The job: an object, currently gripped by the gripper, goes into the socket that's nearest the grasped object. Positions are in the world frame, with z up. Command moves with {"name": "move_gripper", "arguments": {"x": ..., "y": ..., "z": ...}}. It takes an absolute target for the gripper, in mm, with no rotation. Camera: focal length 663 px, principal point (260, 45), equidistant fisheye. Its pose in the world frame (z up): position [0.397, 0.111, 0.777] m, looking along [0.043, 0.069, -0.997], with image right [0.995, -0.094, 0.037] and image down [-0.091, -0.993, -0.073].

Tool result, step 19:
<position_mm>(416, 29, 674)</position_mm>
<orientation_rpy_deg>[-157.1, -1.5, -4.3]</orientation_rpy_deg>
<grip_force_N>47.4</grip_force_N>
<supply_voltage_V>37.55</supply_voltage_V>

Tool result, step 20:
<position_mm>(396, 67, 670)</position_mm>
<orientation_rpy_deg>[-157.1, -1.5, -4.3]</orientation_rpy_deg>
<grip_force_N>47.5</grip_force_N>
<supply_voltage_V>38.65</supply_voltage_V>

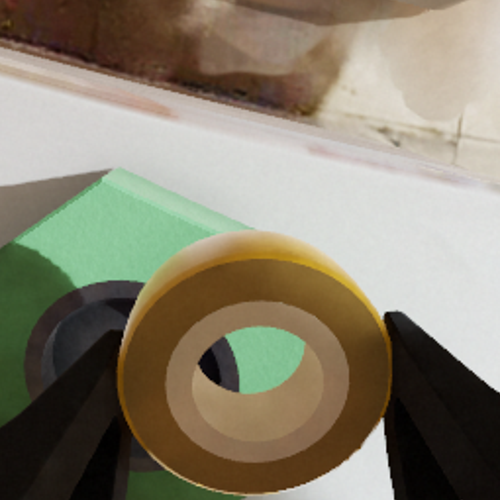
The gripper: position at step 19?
(416, 29, 674)
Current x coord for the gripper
396
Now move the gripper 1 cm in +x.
{"name": "move_gripper", "arguments": {"x": 406, "y": 67, "z": 670}}
